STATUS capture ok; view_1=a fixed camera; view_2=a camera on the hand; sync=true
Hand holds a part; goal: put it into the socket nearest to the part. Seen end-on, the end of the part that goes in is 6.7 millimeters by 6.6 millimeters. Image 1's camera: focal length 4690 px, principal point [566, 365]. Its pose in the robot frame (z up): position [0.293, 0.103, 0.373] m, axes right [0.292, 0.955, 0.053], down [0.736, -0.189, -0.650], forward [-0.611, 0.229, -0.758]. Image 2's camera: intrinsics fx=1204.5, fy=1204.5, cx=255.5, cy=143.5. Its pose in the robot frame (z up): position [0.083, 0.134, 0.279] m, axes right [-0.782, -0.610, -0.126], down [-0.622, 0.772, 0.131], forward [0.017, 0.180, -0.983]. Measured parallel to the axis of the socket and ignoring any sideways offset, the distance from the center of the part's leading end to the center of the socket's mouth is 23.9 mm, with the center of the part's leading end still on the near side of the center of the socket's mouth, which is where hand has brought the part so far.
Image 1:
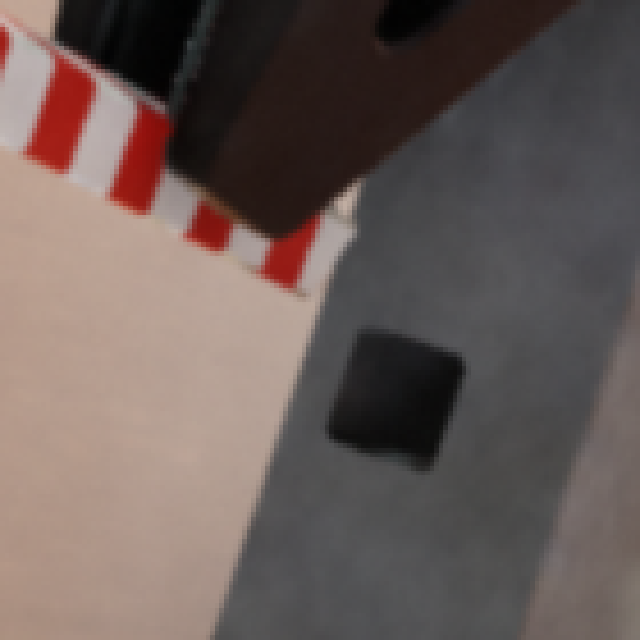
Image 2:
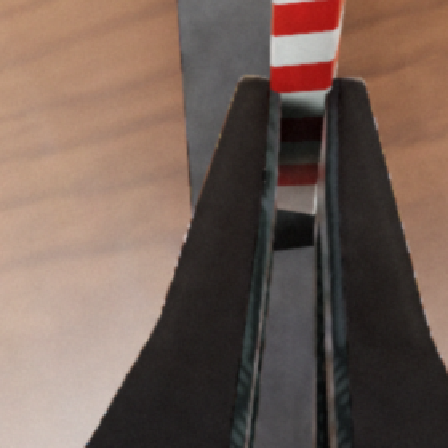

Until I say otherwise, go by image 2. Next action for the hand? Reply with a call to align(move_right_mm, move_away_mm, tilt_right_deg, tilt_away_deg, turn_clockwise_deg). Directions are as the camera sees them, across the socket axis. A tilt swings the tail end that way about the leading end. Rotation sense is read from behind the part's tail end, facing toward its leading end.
align(-0.5, 9.7, -5, 6, -16)
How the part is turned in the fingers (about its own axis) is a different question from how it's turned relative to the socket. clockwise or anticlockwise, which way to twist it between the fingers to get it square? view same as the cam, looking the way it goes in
anticlockwise
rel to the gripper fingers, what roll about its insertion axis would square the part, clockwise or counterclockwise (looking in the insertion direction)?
counterclockwise
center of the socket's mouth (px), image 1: [395, 398]
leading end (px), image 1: [304, 240]
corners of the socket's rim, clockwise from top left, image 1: [361, 321], [468, 358], [430, 476], [322, 437]
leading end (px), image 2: [295, 190]
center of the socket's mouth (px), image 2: [295, 221]
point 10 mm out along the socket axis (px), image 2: [291, 185]
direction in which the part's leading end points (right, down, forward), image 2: [-0.01, 0.48, 0.88]
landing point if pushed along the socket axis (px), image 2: [305, 277]
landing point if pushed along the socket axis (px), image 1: [431, 275]
